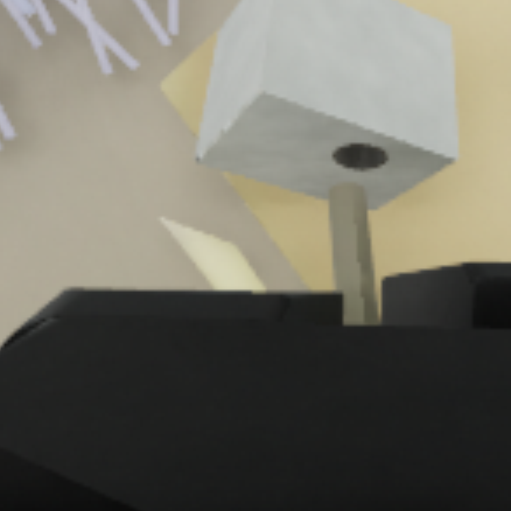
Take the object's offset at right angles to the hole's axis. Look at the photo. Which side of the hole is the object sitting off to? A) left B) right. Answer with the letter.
A
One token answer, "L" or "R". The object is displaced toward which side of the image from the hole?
L
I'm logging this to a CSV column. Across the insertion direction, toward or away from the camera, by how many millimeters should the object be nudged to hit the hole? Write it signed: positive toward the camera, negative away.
-2.9
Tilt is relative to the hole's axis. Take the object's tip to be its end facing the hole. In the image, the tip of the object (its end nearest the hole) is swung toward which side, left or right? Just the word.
left
